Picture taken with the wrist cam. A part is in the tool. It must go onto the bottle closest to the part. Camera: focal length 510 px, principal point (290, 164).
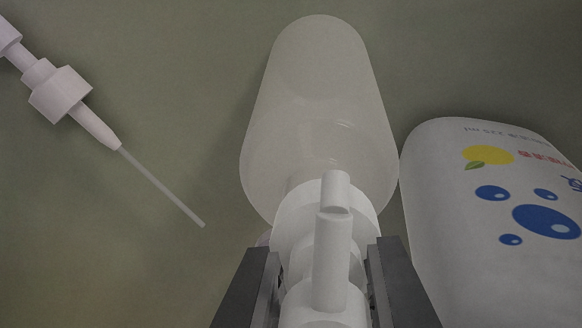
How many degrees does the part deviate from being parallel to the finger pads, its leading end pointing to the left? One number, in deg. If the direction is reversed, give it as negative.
+0.7

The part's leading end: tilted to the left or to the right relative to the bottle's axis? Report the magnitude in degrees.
0.5° right

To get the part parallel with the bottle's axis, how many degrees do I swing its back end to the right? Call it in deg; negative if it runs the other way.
+0.5

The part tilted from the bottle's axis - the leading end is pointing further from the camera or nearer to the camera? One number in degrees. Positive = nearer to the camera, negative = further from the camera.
-12.7

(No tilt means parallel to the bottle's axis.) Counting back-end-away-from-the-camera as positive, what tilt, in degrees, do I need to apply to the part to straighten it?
12.7 degrees

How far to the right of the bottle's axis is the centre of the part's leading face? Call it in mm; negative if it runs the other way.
+1.7

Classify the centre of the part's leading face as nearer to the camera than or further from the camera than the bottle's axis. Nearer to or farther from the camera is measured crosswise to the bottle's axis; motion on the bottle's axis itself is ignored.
Further

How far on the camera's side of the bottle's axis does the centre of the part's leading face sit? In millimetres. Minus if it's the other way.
-1.7
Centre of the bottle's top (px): (318, 194)
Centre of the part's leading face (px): (325, 226)
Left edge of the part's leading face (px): (274, 226)
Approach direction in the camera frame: [0.05, -0.47, 0.88]
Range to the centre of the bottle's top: 13.5 cm
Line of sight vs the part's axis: 22.1°
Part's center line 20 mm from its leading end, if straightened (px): (327, 281)
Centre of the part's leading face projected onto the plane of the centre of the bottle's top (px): (325, 199)
